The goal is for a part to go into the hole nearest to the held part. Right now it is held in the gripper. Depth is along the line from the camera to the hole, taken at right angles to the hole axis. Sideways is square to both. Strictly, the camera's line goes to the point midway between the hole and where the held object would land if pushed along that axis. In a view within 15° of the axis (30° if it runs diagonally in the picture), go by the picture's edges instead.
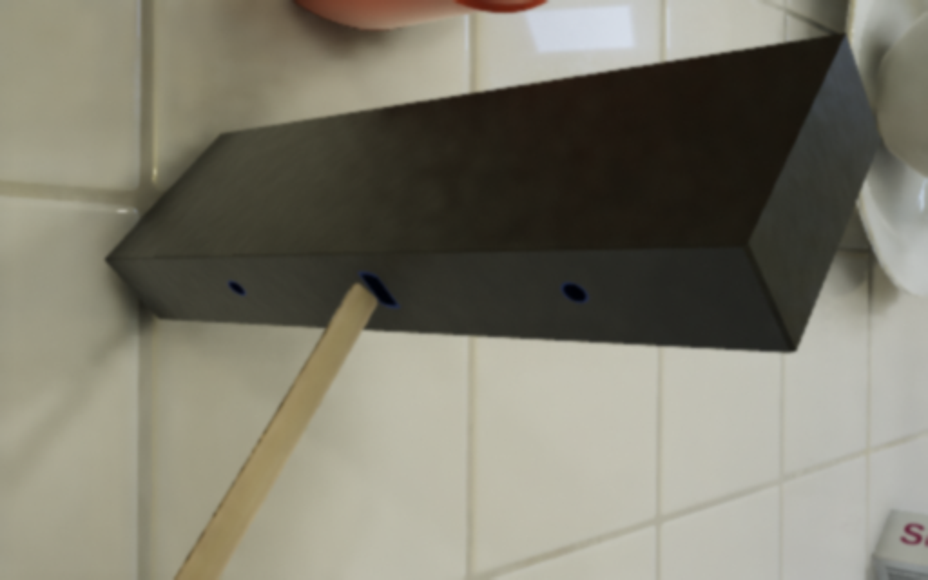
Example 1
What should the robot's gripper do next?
Swing the part's tail end 3 degrees left and 5 degrees to the far side, pivoting on its leading end. Twist it 20 degrees clockwise, as seen from its tail end. Shift the part 1.6 mm right and 1.5 mm to the far side. Then guide it straight in.
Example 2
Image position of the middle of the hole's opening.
[379, 290]
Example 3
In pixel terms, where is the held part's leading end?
[366, 292]
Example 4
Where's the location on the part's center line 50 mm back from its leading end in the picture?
[204, 550]
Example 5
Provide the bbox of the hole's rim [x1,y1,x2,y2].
[361, 274, 396, 305]
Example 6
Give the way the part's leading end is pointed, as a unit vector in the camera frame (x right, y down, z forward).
[0.39, -0.71, 0.58]
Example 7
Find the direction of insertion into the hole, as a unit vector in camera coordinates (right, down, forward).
[0.47, -0.72, 0.51]
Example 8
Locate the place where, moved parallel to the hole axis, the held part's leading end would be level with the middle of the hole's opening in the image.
[373, 281]
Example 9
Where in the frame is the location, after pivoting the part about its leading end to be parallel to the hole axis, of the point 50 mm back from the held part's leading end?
[183, 545]
